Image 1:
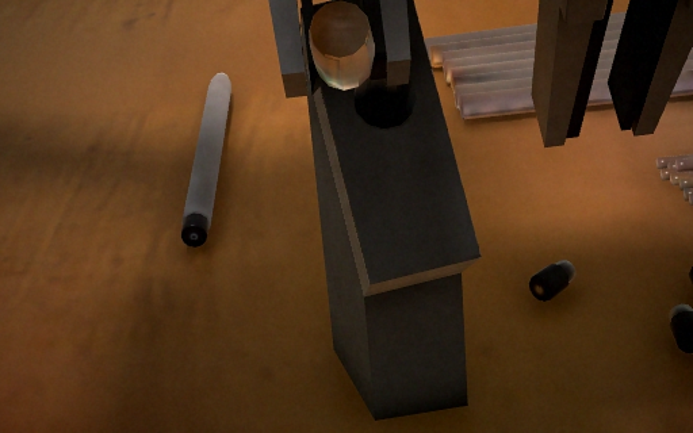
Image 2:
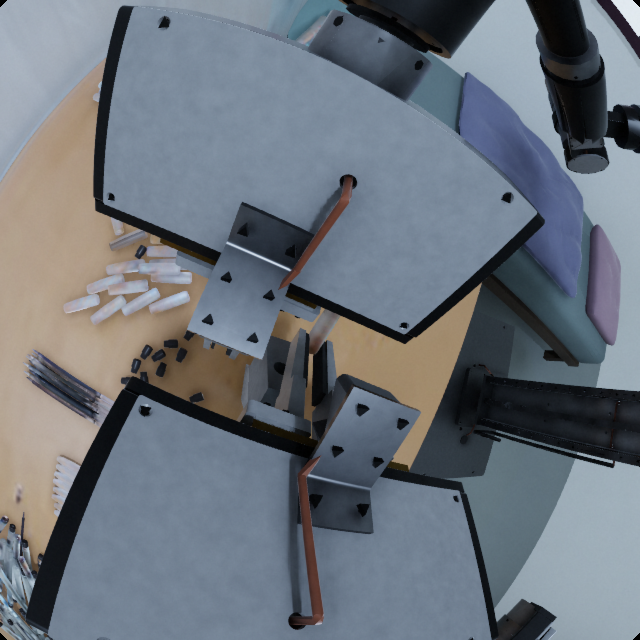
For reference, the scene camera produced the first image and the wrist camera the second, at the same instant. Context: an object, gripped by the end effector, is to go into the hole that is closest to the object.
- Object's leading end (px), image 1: (344, 62)
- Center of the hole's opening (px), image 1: (384, 97)
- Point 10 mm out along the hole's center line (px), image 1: (387, 85)
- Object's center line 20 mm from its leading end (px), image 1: (342, 46)
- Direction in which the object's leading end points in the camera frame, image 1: [0.02, 0.01, 1.00]
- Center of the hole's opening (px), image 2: (282, 368)
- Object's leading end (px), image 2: (308, 350)
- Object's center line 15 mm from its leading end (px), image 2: (320, 331)
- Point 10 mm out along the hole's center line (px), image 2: (288, 357)
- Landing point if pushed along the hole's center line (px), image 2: (293, 375)
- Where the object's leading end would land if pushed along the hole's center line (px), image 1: (342, 90)
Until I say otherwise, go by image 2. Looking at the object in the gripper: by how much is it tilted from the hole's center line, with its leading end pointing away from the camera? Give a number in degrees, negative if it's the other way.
-6.9
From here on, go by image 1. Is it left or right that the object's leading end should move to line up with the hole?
Right
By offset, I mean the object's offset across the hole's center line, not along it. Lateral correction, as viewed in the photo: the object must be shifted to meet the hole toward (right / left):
Right
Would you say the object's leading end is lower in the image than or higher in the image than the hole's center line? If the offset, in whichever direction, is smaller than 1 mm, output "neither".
Higher
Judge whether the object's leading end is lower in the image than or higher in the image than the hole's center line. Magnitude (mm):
1.3 mm higher
